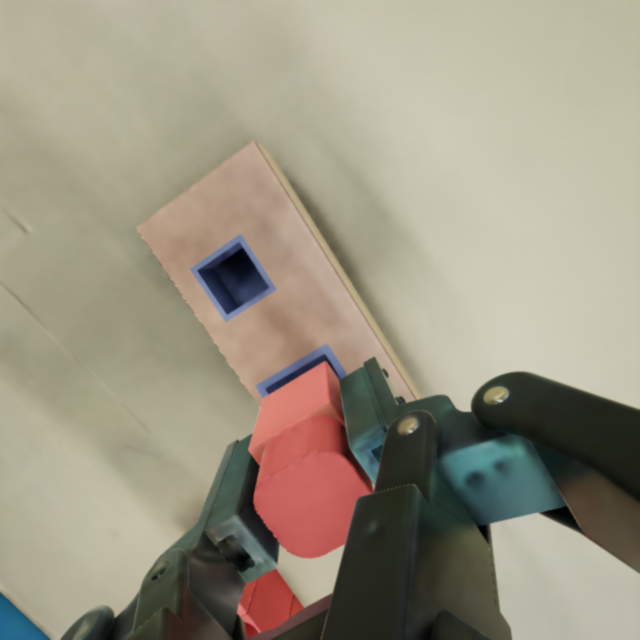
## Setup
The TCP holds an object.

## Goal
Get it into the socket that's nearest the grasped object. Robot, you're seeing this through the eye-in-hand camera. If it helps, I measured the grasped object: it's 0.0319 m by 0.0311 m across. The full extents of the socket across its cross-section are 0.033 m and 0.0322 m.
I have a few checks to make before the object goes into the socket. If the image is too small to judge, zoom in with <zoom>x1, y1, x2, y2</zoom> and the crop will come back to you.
<zoom>170, 280, 420, 530</zoom>
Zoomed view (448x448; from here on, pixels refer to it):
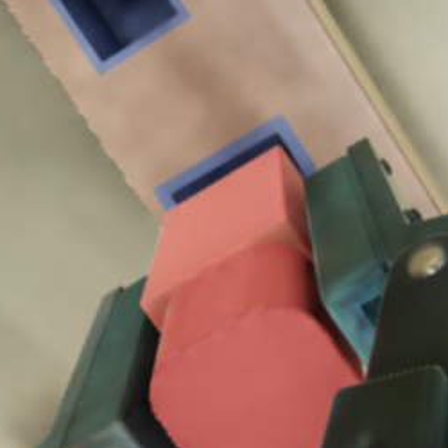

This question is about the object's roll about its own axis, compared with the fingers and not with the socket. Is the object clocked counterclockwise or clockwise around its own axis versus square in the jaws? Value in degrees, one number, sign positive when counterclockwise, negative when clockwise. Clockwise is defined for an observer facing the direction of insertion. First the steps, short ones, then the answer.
Across its leading end, its midline runs from (202, 265) to (315, 199)
Square in the fingers, that would run from (202, 266) to (315, 198)
So it's rolled about 1° clockwise
=> -1

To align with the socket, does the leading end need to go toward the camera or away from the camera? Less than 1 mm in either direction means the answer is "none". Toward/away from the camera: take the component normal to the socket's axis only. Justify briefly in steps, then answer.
Leading end at (258, 232), socket at (258, 217)
Gap along the axis ≈ 12.1 mm
Pushed straight in, it lands at (264, 212)
Its miss has a component of 7.0 px toward the camera
Scale that way ≈ 3.72 px/mm
Offset = 7.0 / 3.72 = 1.9 mm
=> away

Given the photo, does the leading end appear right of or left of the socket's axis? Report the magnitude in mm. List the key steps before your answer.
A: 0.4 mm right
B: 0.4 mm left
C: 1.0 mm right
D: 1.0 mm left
Leading end at (258, 232), socket at (258, 217)
Gap along the axis ≈ 12.1 mm
Pushed straight in, it lands at (264, 212)
Its miss has a component of 4.0 px right
Scale that way ≈ 4.01 px/mm
Offset = 4.0 / 4.01 = 1.0 mm
=> C

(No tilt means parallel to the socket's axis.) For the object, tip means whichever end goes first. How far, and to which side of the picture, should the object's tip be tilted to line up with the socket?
7° to the right

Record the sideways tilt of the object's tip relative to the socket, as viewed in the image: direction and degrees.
Left, 7°
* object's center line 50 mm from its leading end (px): (260, 370)
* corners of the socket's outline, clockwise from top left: (169, 194), (277, 131), (348, 240), (240, 298)
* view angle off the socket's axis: 25°
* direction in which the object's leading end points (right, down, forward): [-0.02, -0.22, 0.98]
